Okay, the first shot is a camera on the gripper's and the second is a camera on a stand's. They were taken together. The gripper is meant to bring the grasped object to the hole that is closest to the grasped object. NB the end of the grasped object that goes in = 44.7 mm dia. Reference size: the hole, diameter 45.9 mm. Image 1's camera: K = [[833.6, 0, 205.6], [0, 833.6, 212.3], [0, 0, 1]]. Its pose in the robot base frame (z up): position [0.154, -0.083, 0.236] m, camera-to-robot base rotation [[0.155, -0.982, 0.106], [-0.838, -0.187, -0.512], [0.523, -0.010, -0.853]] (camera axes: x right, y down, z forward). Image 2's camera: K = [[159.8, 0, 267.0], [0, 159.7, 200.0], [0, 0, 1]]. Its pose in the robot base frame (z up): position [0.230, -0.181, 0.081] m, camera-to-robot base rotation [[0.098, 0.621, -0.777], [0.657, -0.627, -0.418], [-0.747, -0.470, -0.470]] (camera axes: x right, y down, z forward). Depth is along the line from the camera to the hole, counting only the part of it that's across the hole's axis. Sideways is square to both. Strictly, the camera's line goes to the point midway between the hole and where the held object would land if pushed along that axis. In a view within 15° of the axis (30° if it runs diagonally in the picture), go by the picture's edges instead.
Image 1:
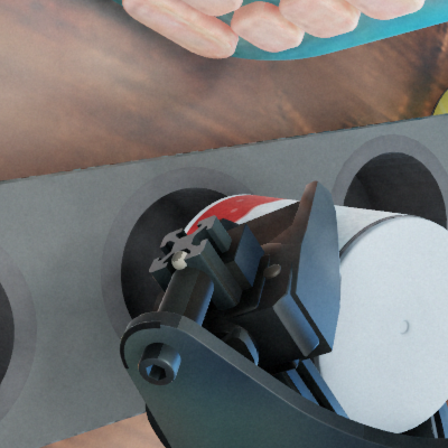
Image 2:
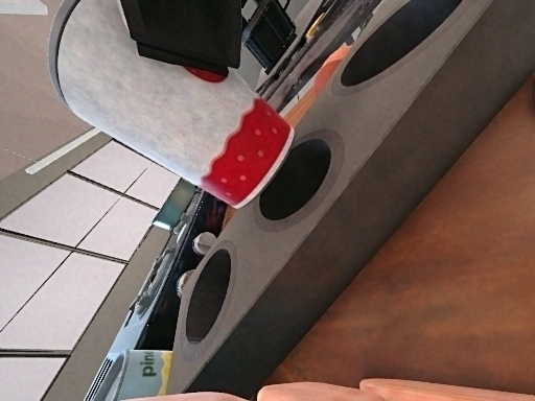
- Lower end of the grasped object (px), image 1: (238, 277)
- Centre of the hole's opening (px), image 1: (197, 271)
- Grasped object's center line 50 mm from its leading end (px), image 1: (370, 317)
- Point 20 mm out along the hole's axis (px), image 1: (237, 275)
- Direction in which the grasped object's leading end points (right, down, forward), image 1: [-0.53, -0.10, 0.85]
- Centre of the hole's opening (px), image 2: (288, 178)
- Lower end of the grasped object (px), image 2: (262, 169)
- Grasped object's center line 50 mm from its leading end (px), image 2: (151, 86)
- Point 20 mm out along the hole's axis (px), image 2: (257, 153)
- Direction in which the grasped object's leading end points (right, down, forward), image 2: [0.77, 0.52, 0.37]
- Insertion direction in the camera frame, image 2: [0.75, 0.47, 0.47]
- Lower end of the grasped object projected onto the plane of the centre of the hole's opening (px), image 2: (282, 183)
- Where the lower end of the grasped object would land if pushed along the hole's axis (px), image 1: (210, 275)
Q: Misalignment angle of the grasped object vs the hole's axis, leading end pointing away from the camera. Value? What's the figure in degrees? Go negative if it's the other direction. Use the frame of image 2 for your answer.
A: -6
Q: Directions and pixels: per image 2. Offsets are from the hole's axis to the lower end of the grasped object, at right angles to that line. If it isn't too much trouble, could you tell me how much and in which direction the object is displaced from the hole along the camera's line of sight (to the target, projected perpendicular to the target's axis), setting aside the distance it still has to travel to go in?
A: 1.6 mm away from the camera
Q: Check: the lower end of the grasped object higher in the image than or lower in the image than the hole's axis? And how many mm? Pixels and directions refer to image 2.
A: Lower, 4.2 mm
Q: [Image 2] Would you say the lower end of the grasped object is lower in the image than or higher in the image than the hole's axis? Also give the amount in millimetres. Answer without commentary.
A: Lower, 4.2 mm
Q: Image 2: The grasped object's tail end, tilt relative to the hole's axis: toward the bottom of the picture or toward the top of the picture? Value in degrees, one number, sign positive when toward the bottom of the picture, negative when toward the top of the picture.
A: 0
